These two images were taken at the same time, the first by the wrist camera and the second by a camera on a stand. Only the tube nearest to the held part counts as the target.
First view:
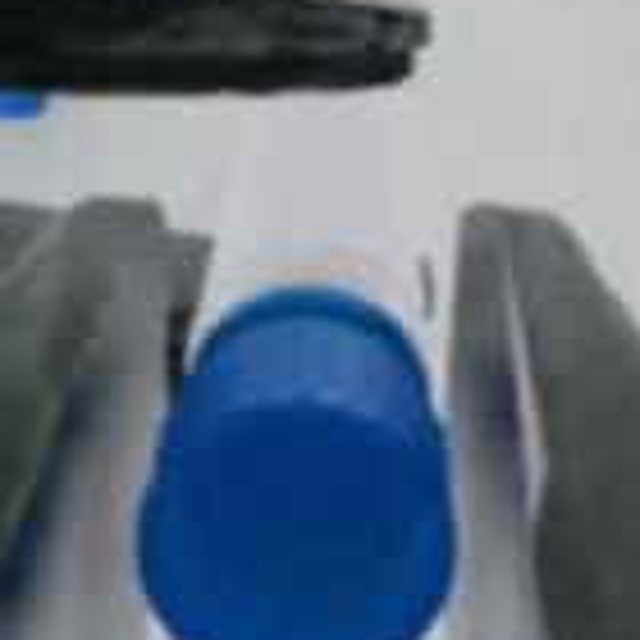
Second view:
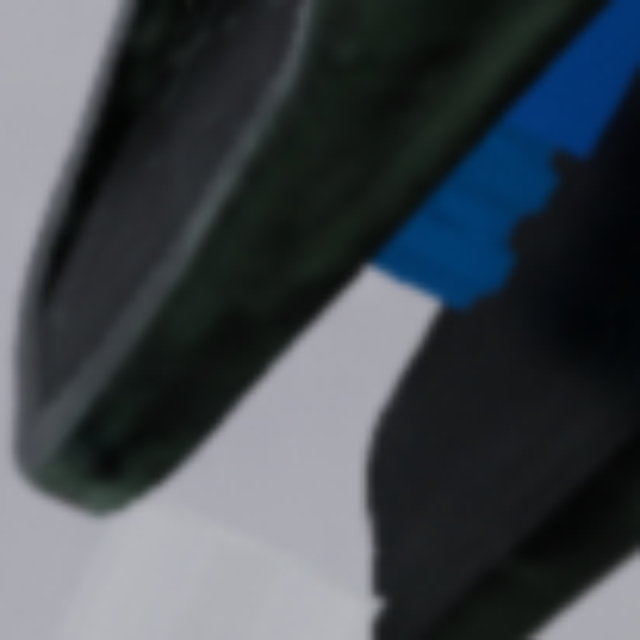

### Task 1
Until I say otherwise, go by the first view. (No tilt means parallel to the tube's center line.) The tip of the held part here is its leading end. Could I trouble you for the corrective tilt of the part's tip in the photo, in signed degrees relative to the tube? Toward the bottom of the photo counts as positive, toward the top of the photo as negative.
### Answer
+7.5°

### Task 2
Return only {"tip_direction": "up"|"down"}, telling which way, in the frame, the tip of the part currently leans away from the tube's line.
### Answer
{"tip_direction": "up"}

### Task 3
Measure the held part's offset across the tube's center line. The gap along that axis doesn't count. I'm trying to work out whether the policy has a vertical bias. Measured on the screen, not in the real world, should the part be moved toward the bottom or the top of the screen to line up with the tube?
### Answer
Bottom

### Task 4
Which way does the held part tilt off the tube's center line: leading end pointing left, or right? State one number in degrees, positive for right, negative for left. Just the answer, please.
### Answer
0.7

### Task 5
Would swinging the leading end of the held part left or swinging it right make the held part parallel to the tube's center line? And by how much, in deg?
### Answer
left, 0.7°

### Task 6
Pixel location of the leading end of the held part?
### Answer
[309, 387]

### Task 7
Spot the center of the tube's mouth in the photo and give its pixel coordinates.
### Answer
[308, 365]

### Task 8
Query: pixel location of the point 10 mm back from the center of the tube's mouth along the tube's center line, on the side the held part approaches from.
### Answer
[303, 421]

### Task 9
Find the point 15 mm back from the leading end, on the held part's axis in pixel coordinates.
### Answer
[296, 531]

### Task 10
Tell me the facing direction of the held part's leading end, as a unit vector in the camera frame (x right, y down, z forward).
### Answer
[0.03, -0.27, 0.96]

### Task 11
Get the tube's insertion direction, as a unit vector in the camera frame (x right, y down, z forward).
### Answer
[0.01, -0.14, 0.99]

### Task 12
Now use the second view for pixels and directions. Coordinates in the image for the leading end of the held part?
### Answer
[371, 260]

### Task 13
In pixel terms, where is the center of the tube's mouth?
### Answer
[256, 543]

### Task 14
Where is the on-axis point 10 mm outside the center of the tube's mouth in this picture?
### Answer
[355, 334]

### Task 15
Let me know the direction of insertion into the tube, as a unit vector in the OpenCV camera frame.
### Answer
[-0.42, 0.90, -0.11]

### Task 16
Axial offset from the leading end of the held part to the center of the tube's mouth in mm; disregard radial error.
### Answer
13.4 mm

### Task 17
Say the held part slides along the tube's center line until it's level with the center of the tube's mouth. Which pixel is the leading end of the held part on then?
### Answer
[239, 536]

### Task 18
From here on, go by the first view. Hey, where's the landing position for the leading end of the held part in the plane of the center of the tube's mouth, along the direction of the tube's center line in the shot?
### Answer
[315, 315]

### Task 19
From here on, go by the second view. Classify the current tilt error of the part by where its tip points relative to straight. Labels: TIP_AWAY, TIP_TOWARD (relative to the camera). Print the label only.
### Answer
TIP_AWAY

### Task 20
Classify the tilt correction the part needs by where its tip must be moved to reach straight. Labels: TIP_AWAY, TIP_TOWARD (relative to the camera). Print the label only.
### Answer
TIP_TOWARD

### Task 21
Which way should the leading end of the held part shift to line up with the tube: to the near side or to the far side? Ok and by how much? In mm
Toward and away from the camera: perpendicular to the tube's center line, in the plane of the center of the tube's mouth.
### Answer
near side, 2.5 mm
